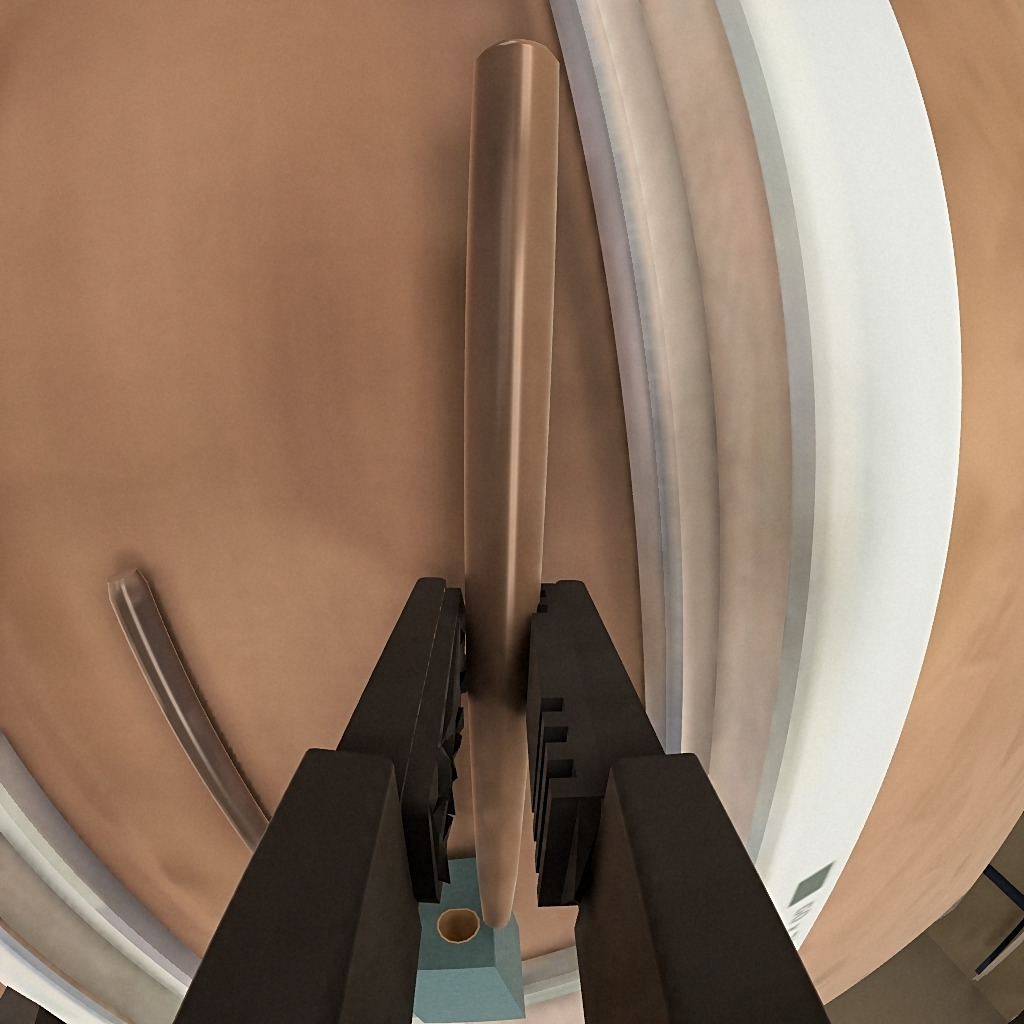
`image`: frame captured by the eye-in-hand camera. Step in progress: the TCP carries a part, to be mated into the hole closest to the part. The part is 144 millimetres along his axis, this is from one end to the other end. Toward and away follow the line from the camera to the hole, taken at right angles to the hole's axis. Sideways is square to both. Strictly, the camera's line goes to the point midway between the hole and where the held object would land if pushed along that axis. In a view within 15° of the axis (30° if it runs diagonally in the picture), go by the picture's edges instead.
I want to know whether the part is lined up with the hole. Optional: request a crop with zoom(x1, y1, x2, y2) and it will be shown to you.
zoom(350, 790, 580, 1020)
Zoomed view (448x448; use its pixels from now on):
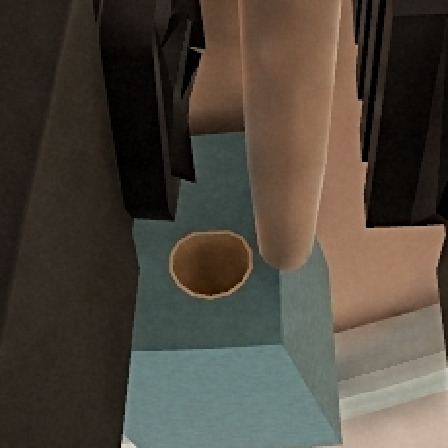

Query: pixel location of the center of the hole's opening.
[210, 262]

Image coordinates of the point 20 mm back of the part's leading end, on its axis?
[286, 163]

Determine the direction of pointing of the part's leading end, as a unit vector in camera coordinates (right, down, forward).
[-0.03, 0.95, 0.32]

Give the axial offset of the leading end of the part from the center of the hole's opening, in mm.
3.0

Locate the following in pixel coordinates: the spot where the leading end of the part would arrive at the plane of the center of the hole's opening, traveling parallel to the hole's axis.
[290, 264]

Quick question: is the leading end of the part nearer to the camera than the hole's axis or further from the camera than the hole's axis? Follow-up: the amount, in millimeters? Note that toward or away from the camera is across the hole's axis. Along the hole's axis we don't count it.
4.4 mm nearer

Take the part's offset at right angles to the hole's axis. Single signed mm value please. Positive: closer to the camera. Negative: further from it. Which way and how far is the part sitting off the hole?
4.4

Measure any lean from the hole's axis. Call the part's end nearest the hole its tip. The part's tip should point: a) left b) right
b

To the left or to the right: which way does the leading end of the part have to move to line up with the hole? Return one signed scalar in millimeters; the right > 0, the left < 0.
-8.0
